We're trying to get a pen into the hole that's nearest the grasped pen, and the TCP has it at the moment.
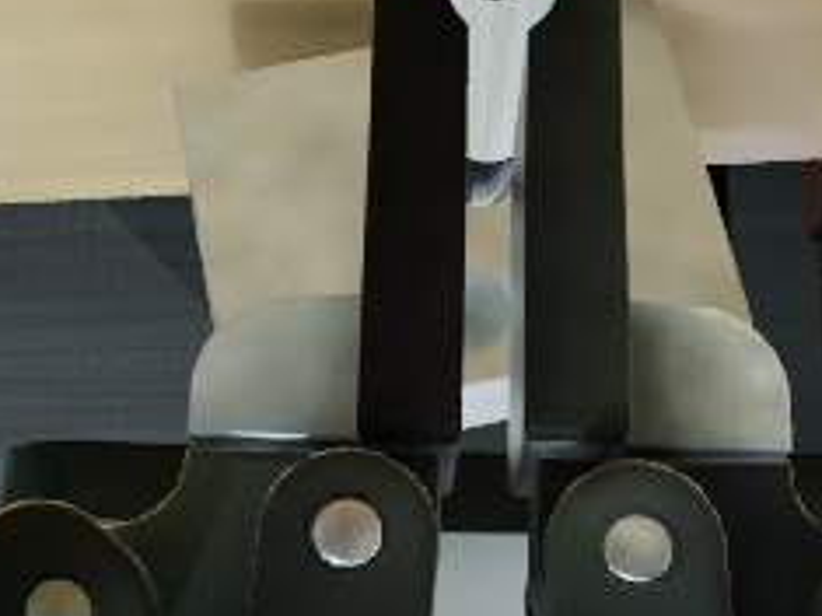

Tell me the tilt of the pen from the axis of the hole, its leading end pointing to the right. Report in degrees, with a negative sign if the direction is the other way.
-1
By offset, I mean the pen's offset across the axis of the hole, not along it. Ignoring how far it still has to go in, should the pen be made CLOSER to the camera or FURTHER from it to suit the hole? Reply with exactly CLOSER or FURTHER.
FURTHER
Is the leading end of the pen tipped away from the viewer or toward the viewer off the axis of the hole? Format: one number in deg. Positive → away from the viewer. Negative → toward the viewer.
0
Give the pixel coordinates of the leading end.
x=480, y=184
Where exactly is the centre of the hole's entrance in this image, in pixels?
x=469, y=309
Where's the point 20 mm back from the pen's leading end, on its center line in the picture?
x=491, y=94
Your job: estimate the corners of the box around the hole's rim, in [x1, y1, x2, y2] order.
[427, 270, 510, 349]
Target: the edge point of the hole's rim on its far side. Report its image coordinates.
x=472, y=270
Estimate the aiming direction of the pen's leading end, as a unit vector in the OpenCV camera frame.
[-0.07, 0.42, 0.91]
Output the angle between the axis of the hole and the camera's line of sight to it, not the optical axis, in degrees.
18
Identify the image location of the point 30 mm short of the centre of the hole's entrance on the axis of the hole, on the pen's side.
x=476, y=224
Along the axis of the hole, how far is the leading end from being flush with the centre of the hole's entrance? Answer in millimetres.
53.5 mm
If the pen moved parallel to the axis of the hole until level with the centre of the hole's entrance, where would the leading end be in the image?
x=466, y=346
